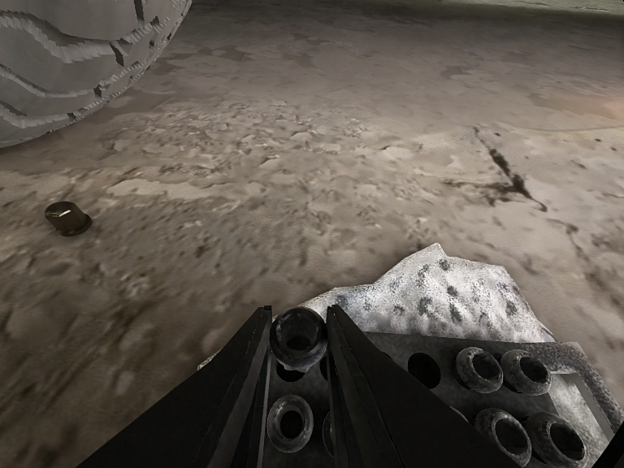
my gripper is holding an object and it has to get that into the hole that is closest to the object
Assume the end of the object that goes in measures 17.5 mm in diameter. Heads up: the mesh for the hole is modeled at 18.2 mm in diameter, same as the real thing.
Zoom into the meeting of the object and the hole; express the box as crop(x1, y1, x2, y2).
crop(250, 320, 360, 430)
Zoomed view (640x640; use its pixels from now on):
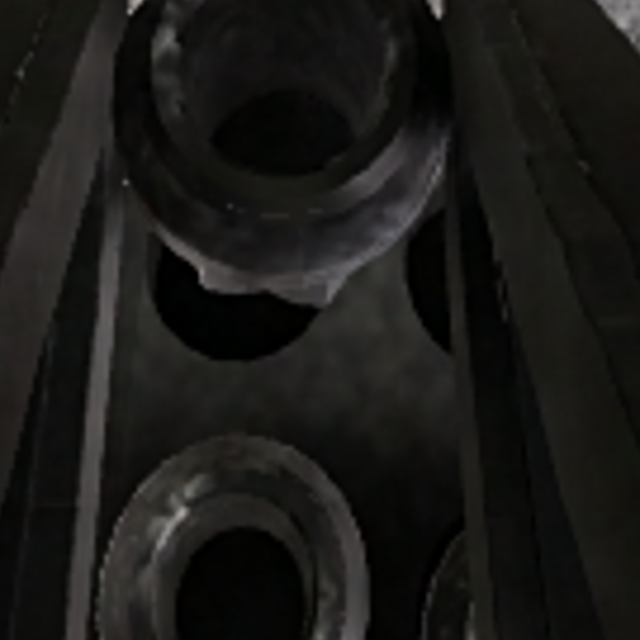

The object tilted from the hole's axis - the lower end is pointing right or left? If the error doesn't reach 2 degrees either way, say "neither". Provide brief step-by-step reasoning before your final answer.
Lower end at (281, 187)
20 mm back along its center line: (283, 102)
If it were straight, that would be at (283, 100)
The difference has a component of 0.3 px right
At about 15.5 px/mm, that's 0.3 / 15.5 = 0.0 mm
Its top leans asin(0.0 / 20) = 0° that way
=> neither

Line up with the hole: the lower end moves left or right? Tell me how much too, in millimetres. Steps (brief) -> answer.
Lower end at (281, 187), hole at (240, 253)
Gap along the axis ≈ 39.0 mm
Pushed straight in, it lands at (279, 302)
Its miss has a component of 40.7 px right
Scale that way ≈ 10.36 px/mm
Offset = 40.7 / 10.36 = 3.9 mm
=> left, 3.9 mm

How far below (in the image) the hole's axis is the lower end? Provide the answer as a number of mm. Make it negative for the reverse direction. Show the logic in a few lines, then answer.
Lower end at (281, 187), hole at (240, 253)
Gap along the axis ≈ 39.0 mm
Pushed straight in, it lands at (279, 302)
Its miss has a component of 48.5 px down in the image
Scale that way ≈ 11.52 px/mm
Offset = 48.5 / 11.52 = 4.2 mm
=> 4.2

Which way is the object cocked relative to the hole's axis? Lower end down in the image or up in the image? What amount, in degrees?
0 degrees
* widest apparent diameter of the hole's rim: 209 px
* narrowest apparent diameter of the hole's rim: 189 px
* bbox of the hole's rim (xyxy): [145, 154, 335, 361]
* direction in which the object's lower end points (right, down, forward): [-0.05, 0.64, 0.76]
